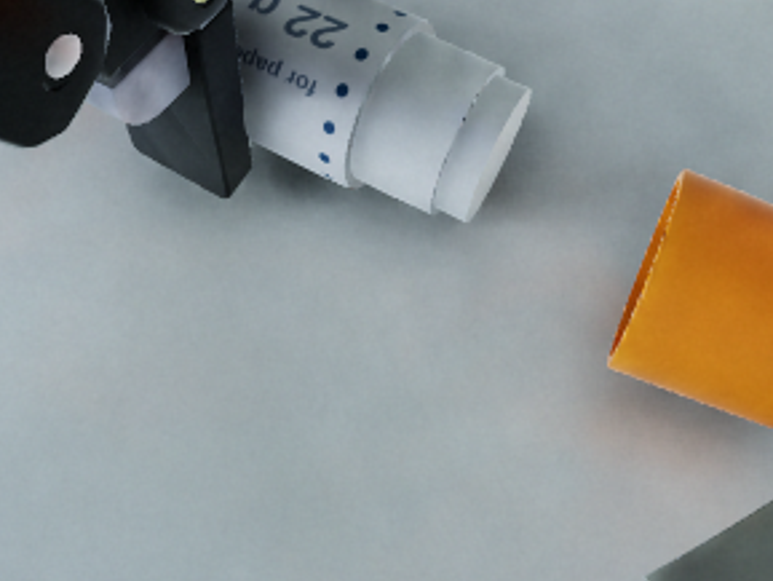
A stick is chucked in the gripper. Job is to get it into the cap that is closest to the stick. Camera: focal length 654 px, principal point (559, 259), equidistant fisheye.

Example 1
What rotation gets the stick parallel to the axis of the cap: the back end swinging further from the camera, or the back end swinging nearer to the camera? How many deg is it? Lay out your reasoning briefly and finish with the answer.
If it were straight, the stick would be seen about 102° from end-on
It's seen about 96° from end-on
Its back end leans 102 - 96 = 6° nearer to the camera, so its leading end points further from the camera
Answer: 6° further

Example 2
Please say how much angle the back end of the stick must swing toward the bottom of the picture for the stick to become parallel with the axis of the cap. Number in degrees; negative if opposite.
5
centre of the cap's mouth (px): (645, 267)
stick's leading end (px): (498, 155)
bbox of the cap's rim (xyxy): [610, 178, 680, 356]
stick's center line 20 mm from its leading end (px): (378, 100)
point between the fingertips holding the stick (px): (244, 92)
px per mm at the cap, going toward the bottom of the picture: 7.7
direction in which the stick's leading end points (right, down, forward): [0.90, 0.43, 0.05]
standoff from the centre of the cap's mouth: 24.9 mm
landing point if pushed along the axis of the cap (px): (661, 217)
